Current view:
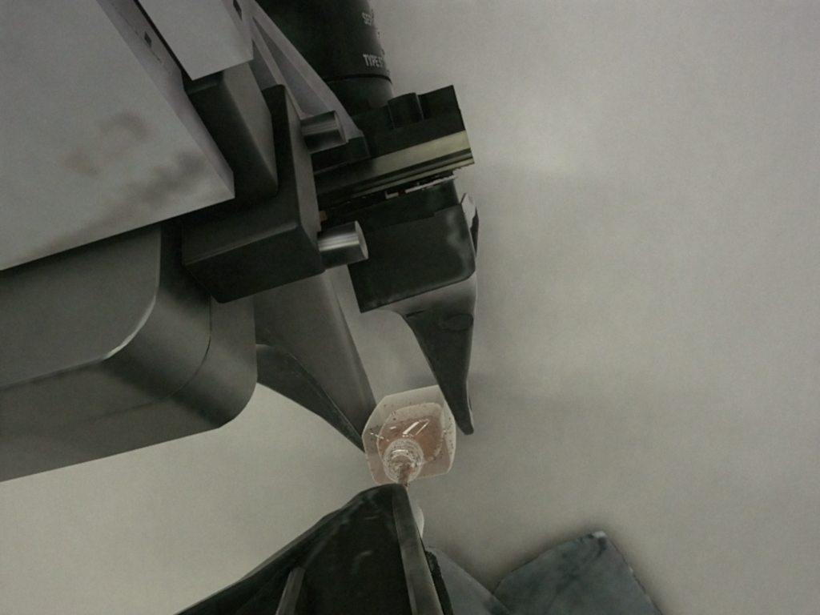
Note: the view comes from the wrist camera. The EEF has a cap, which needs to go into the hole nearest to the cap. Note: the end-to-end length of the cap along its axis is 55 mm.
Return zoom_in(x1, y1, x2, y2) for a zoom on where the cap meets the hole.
zoom_in(370, 400, 470, 500)
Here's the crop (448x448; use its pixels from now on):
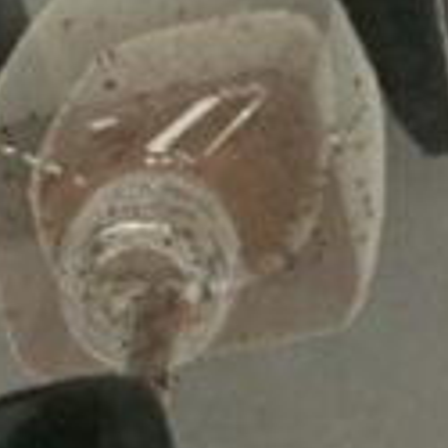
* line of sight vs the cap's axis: 31°
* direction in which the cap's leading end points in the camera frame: [0.11, -0.26, 0.96]
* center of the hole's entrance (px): (141, 296)
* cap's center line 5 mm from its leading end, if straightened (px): (157, 335)
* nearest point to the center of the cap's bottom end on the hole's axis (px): (138, 304)
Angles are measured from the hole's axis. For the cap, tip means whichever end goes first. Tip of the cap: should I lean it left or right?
Right.
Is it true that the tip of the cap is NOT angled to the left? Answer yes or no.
no
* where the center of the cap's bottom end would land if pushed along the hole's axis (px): (170, 293)
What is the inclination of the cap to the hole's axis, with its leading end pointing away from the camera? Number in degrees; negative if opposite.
-5
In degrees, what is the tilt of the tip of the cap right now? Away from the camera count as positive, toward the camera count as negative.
-5°
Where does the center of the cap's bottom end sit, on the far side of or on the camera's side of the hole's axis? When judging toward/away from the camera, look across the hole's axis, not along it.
camera's side
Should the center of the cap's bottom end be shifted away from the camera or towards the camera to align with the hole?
away
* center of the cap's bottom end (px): (167, 301)
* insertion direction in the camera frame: [0.13, -0.16, 0.98]
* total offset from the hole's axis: 1.9 mm
